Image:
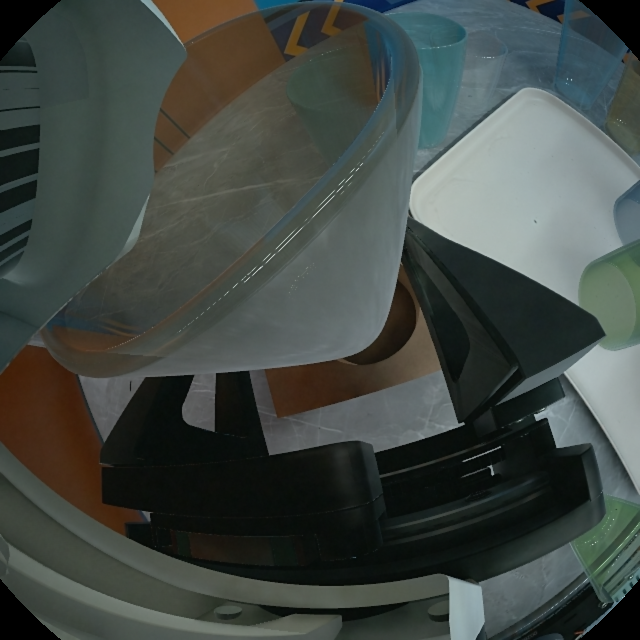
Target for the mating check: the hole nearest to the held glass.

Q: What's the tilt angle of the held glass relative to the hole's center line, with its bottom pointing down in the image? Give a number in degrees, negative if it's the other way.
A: 1
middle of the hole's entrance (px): (360, 305)
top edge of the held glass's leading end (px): (336, 259)
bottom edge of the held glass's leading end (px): (337, 357)
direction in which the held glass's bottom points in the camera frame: [0.27, 0.19, 0.94]
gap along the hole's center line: 2.4 mm
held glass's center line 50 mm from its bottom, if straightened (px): (310, 281)
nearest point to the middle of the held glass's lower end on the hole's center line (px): (359, 304)
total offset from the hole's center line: 13.2 mm
